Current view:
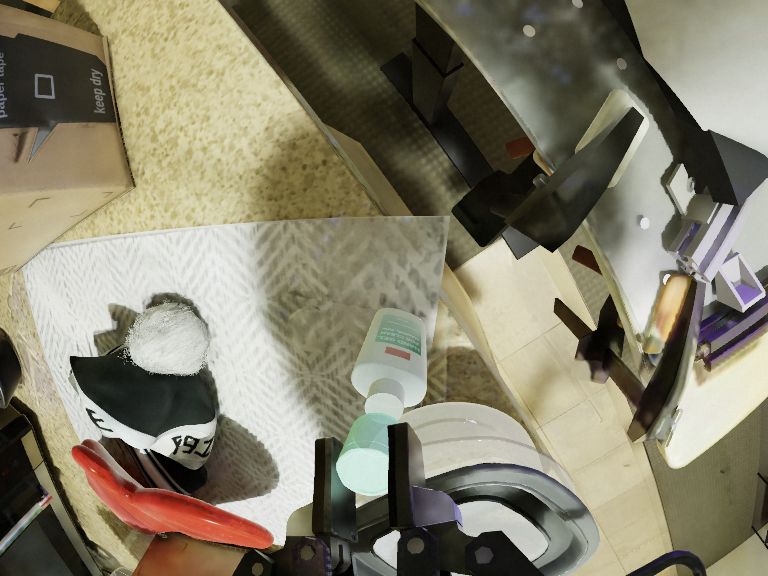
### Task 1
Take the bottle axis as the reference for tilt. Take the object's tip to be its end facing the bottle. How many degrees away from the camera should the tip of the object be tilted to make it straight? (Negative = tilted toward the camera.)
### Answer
-6°

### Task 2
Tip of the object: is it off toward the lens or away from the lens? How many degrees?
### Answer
Away from the lens, 6°

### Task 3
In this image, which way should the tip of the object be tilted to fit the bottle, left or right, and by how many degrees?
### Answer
Left, 3 degrees

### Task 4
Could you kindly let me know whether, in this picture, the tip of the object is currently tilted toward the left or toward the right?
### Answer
The tip is tilted toward the right.

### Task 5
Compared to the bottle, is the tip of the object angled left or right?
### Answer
Right.
